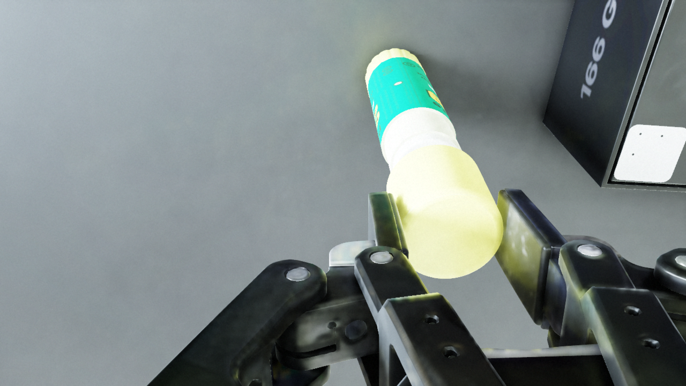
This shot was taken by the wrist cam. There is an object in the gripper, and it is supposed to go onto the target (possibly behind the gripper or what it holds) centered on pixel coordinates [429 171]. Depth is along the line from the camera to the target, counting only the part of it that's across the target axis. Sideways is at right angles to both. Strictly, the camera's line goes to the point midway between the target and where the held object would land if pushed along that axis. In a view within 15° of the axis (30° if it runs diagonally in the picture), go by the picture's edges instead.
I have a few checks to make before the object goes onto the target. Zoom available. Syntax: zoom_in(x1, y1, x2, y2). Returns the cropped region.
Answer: zoom_in(310, 40, 530, 260)
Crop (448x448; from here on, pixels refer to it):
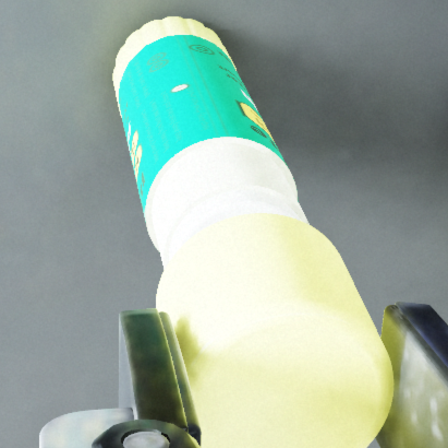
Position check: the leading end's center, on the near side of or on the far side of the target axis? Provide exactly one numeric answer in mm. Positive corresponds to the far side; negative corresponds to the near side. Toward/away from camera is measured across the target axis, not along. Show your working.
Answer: Leading end at (251, 300), target at (243, 267)
Gap along the axis ≈ 19.3 mm
Pushed straight on, it lands at (232, 247)
Its miss has a component of 22.6 px to the near side
Scale that way ≈ 5.06 px/mm
Offset = 22.6 / 5.06 = 4.5 mm
Answer: -4.5
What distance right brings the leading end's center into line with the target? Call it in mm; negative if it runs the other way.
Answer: 0.5
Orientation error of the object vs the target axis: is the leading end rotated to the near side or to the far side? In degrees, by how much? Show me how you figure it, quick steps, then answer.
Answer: Leading end at (251, 300)
20 mm back along its center line: (274, 367)
If it were straight, that would be at (276, 366)
The difference has a component of 1.0 px to the far side
At about 5.79 px/mm, that's 1.0 / 5.79 = 0.2 mm
Its tail end leans asin(0.2 / 20) = 1° that way, so its leading end points to the near side
Answer: 1° to the near side
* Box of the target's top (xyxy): [172, 202, 314, 329]
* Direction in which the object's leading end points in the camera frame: [-0.03, -0.50, 0.87]
